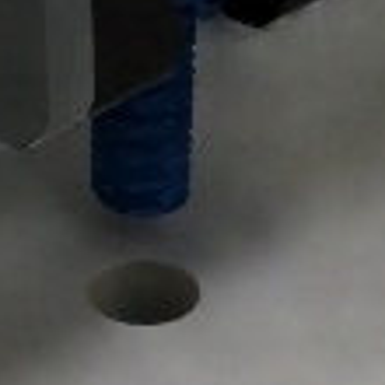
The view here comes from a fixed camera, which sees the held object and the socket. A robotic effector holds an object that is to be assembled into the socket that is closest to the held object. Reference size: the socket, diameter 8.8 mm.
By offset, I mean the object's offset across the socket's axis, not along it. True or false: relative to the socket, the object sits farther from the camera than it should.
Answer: True
